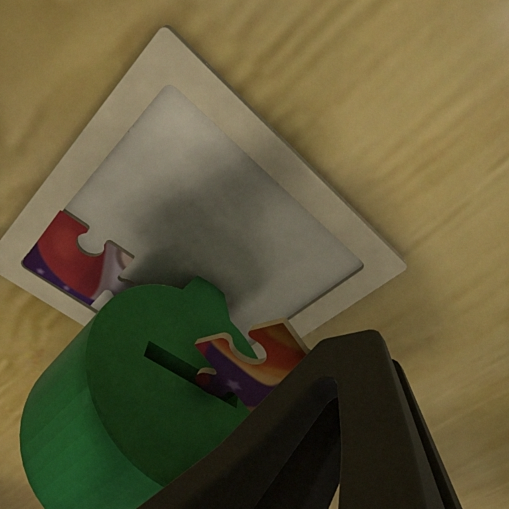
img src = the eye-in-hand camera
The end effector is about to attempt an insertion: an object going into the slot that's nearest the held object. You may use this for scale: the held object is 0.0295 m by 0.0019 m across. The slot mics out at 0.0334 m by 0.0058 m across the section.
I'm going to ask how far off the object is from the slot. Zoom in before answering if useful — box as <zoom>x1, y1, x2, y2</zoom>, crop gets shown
<zoom>90, 239, 360, 509</zoom>
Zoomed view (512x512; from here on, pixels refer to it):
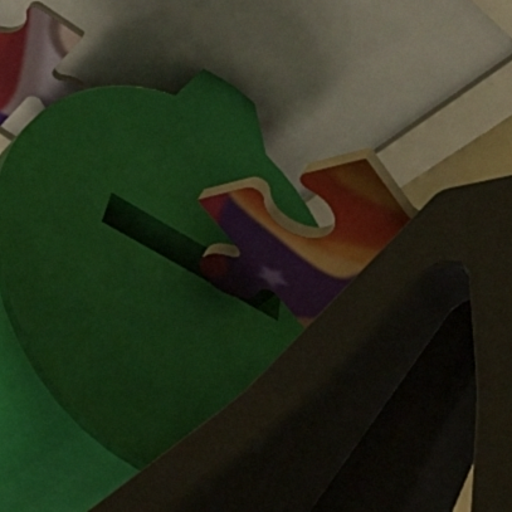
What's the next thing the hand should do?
Swing the object's rear end 19.0° toward the top of the picture and 7.4° to the far side, pivoting on its leading end. Turn it 10.6° counterclockwise, as seen from its rear end. Move the object 3 mm toward the top of the picture and 1 mm to the far side. Then push it straight in.
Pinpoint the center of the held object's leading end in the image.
(209, 274)
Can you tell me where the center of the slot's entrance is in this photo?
(197, 258)
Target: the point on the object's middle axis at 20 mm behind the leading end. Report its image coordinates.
(309, 258)
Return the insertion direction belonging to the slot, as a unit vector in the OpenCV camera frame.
[-0.66, 0.60, 0.46]
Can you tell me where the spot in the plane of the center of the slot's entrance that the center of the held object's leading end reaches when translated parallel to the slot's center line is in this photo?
(203, 279)
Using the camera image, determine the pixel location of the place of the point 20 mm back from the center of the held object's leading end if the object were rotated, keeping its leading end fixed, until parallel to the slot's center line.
(294, 208)
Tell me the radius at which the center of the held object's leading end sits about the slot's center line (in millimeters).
3 mm
